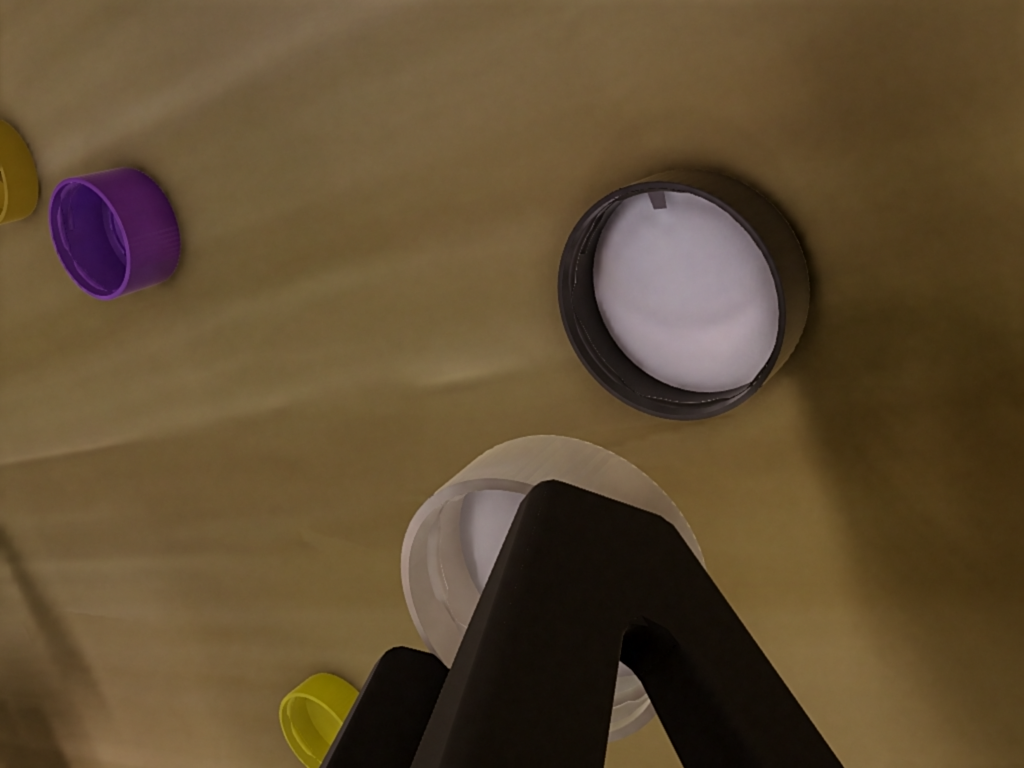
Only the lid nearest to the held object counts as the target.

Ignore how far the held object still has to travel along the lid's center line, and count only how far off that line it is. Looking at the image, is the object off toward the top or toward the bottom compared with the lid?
It's off toward the bottom of the image.

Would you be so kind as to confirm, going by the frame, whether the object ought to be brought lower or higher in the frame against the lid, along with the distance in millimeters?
Higher, 2.0 mm

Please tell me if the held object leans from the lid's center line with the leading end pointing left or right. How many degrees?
left, 4°

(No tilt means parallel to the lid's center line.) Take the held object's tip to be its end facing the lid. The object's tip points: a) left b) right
a

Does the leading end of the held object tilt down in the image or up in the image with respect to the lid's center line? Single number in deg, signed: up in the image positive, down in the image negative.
2

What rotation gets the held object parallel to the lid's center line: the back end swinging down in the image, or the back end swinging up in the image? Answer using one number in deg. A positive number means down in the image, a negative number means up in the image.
-2
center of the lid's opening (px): (663, 305)
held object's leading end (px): (576, 560)
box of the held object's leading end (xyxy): [455, 430, 712, 679]
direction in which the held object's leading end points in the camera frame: [0.48, -0.38, 0.79]

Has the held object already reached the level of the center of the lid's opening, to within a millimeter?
no
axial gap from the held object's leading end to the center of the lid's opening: 74.4 mm
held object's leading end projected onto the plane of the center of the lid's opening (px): (800, 344)
